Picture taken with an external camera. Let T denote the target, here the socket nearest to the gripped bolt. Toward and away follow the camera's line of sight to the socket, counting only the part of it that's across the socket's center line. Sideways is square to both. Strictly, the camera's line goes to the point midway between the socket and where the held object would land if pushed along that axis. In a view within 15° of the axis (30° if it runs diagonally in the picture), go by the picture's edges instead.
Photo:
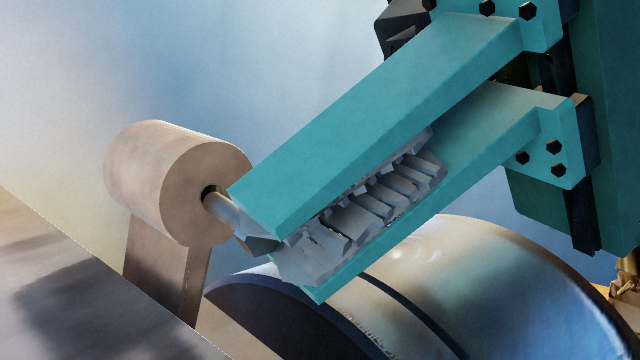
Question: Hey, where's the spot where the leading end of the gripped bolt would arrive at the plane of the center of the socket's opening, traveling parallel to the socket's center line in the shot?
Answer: [202, 196]
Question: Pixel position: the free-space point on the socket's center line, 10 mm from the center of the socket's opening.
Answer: [229, 204]
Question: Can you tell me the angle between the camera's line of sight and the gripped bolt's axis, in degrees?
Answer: 32.6
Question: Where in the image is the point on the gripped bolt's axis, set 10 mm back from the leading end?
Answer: [230, 213]
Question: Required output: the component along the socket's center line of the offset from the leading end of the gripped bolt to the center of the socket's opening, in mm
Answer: 5.8
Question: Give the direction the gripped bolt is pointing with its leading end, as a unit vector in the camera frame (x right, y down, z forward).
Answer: [-0.60, -0.27, 0.75]
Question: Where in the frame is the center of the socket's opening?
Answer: [210, 195]
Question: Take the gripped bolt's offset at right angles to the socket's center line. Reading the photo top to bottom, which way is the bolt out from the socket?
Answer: Toward the bottom
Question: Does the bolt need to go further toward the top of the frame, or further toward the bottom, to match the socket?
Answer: Further toward the top
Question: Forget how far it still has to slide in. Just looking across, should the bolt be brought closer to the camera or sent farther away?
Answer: farther away
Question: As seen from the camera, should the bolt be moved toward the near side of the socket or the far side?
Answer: far
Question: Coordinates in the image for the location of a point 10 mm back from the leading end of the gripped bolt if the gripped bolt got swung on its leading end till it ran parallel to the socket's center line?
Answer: [232, 211]
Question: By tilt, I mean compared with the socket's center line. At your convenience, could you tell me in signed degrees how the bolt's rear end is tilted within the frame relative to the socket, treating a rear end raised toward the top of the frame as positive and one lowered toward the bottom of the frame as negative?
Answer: -3.7°
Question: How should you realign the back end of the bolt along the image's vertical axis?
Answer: Tilt it up
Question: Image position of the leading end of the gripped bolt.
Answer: [212, 202]
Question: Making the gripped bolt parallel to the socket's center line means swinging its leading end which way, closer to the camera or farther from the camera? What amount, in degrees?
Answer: 2.3° closer
